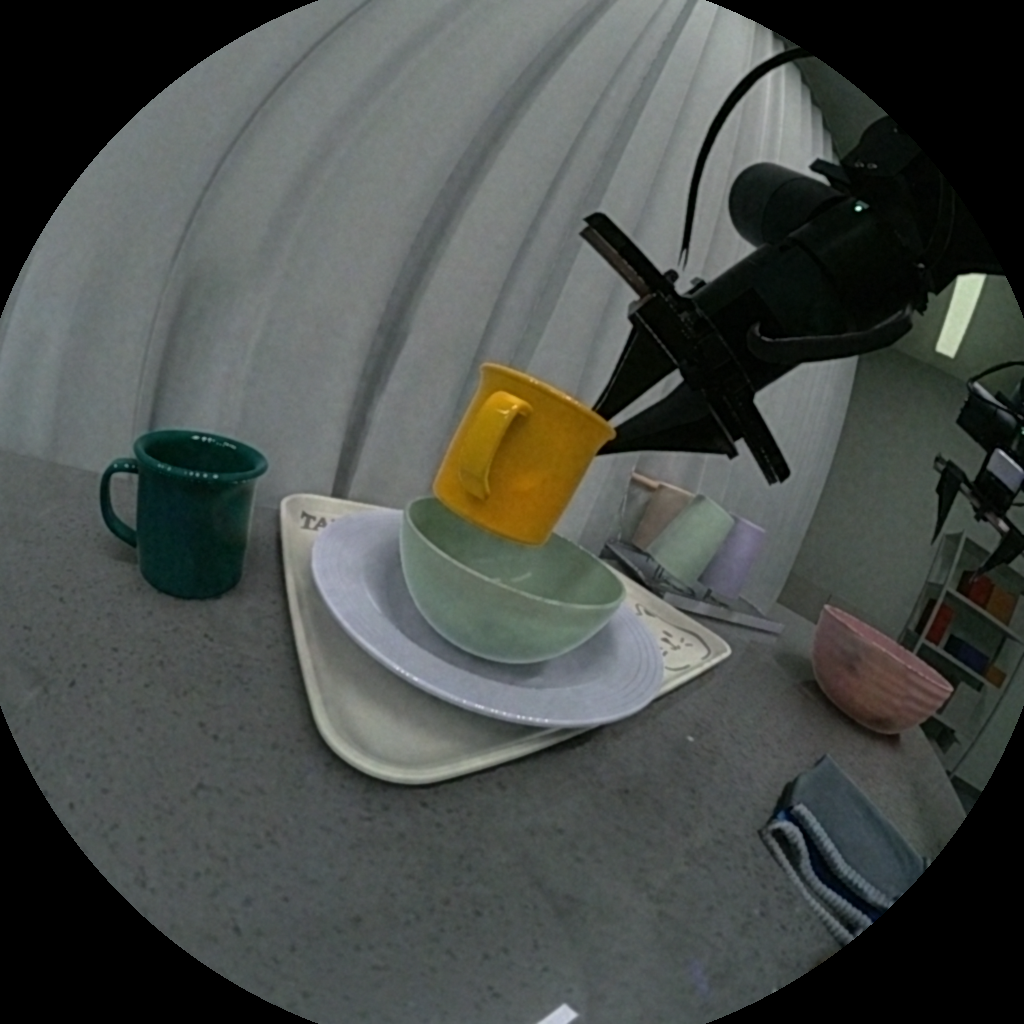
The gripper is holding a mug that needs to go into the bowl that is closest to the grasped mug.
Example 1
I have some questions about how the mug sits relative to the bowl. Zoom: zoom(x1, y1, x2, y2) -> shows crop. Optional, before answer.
zoom(150, 340, 670, 860)
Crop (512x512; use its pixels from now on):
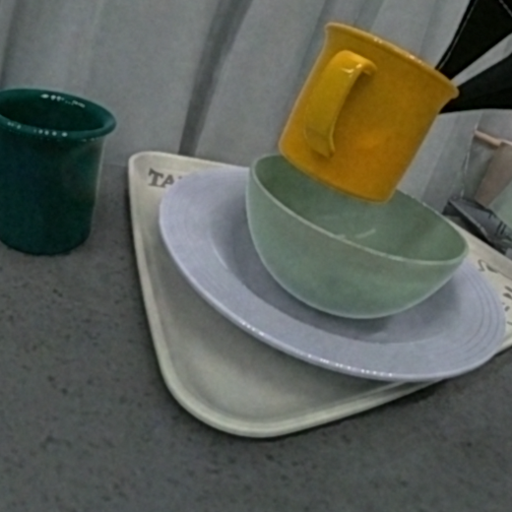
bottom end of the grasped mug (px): x=333, y=172
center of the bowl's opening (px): x=363, y=200
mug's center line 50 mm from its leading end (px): x=375, y=91
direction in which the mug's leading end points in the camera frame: [-0.46, 0.87, 0.18]
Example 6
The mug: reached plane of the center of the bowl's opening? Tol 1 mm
no
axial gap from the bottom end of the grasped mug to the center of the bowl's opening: 12 mm
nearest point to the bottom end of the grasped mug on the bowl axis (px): x=370, y=182
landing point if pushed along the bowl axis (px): x=326, y=191
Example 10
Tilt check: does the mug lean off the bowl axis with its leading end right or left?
left
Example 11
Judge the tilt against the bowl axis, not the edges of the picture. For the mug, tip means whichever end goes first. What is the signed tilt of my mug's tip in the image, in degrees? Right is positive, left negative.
-6°
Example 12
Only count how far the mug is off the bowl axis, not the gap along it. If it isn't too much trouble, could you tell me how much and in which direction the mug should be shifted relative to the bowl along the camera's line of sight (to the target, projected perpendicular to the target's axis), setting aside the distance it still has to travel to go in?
11 mm away from the camera
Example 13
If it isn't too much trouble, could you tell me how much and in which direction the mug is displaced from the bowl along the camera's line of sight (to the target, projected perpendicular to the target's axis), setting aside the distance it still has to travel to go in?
11 mm toward the camera
